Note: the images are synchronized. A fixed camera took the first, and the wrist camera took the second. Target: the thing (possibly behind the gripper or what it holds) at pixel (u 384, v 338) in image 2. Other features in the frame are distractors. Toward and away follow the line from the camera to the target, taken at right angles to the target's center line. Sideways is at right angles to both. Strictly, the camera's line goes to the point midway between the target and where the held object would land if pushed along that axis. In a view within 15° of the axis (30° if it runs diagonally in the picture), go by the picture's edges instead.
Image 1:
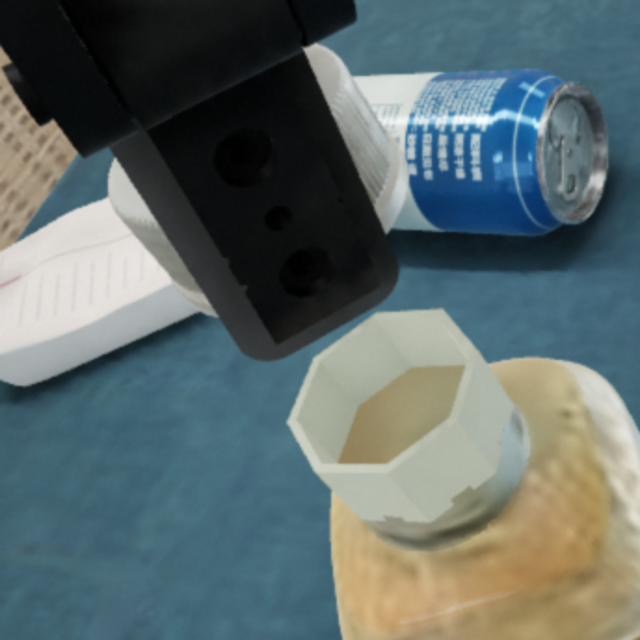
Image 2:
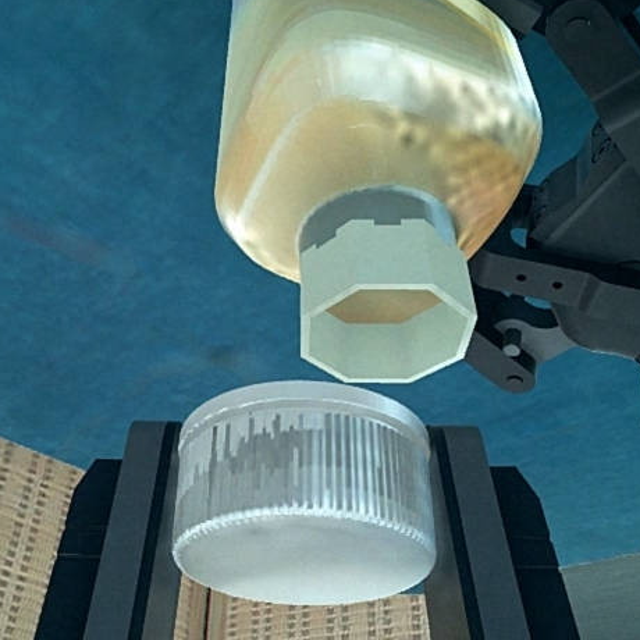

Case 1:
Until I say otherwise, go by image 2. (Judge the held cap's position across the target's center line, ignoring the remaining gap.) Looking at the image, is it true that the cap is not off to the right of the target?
Yes
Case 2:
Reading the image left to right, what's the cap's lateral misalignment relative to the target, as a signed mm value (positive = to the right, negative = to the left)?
-14 mm
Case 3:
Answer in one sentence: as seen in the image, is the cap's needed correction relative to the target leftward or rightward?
Its needed correction is rightward.
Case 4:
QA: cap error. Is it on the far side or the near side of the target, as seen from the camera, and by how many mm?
Near side, 6 mm
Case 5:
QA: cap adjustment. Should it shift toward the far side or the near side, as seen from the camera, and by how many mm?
Far side, 6 mm
